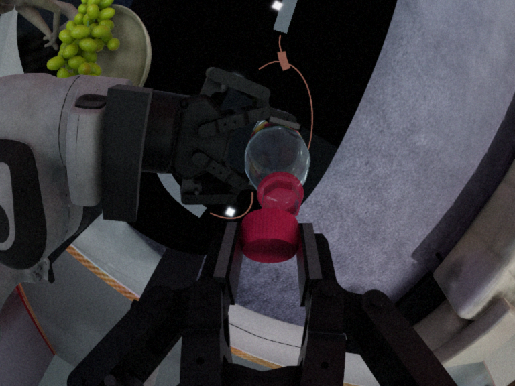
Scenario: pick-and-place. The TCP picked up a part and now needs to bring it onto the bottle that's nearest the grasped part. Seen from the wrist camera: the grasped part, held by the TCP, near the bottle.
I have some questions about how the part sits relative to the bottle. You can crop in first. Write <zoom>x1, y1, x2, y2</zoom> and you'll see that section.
<zoom>220, 160, 320, 260</zoom>
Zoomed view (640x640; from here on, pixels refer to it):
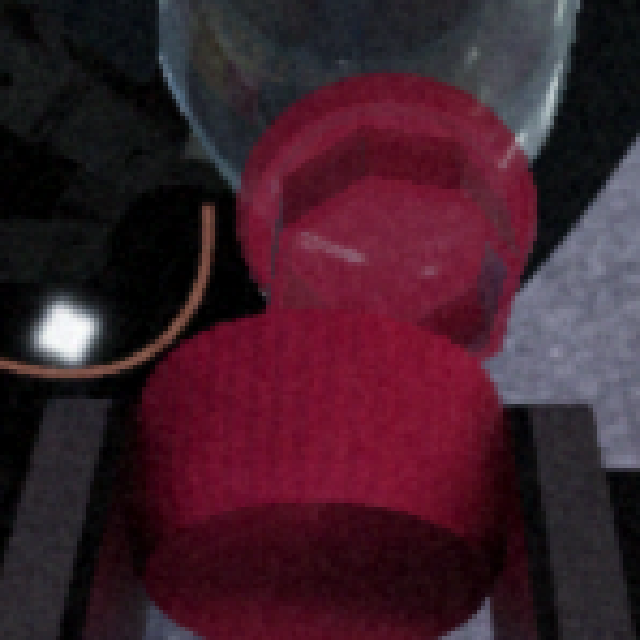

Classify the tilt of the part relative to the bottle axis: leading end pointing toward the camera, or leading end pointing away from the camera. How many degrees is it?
Toward, 22°

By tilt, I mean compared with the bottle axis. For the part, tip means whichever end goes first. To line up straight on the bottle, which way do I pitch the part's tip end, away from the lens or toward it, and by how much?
Away from the lens, 22°

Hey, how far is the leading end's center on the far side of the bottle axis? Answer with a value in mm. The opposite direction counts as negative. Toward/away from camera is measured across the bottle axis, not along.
0.0

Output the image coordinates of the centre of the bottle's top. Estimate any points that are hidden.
(392, 293)

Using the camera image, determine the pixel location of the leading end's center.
(320, 419)

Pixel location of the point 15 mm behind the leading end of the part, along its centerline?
(317, 577)

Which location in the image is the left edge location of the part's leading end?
(141, 419)

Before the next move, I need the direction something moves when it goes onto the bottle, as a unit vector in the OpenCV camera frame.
[0.05, -0.44, 0.90]

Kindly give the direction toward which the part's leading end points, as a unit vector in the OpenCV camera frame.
[0.05, -0.75, 0.66]

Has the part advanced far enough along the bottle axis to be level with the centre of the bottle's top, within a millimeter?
No

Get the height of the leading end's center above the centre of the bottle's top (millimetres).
21.4 mm

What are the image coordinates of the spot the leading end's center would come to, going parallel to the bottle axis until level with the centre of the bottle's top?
(322, 295)

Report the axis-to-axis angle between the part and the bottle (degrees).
23°
